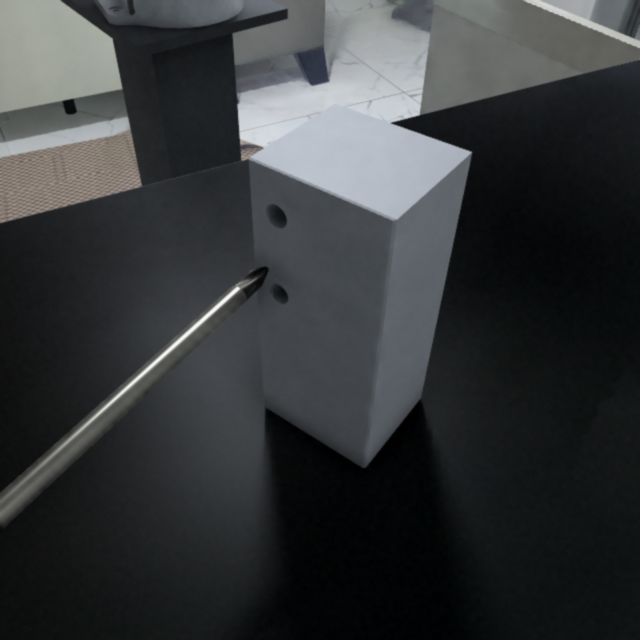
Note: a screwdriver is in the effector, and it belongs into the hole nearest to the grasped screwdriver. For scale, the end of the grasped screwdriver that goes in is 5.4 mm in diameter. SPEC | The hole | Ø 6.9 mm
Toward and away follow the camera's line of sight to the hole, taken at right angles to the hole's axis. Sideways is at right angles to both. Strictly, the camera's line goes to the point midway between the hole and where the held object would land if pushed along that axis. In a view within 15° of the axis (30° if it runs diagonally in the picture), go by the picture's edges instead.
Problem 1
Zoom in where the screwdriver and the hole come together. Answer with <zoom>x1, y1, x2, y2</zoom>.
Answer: <zoom>190, 180, 310, 300</zoom>
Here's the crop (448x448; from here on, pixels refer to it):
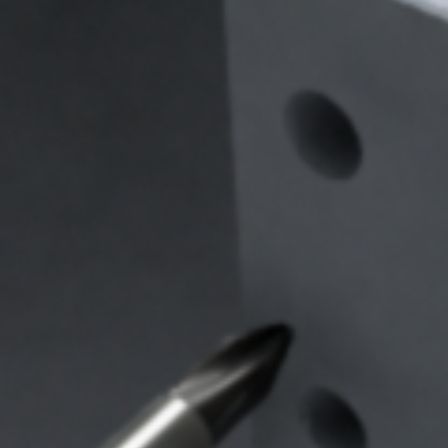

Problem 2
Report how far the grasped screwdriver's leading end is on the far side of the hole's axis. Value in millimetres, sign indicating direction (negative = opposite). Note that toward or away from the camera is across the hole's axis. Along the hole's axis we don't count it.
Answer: -5

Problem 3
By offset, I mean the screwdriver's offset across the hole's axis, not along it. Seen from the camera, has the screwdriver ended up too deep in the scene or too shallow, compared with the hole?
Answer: Too shallow

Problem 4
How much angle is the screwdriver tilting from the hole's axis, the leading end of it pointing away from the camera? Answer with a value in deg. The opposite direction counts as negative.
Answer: 3

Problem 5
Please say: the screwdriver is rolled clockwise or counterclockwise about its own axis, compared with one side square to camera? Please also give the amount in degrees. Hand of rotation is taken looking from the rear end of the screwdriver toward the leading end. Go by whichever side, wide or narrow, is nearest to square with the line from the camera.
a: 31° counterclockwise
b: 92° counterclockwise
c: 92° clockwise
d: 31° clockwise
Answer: a

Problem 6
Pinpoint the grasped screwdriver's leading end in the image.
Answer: (288, 330)

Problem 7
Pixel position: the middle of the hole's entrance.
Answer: (331, 424)

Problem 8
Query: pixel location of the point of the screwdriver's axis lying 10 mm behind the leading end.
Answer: (206, 404)

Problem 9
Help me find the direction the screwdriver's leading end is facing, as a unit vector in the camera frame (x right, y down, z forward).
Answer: [0.54, -0.58, 0.61]

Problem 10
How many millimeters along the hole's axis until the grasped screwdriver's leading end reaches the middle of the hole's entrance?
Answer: 1 mm

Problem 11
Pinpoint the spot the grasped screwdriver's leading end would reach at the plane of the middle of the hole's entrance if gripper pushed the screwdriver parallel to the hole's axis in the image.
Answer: (297, 322)

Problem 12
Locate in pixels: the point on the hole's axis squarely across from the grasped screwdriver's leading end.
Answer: (322, 431)

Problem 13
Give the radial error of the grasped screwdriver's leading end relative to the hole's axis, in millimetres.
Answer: 9 mm
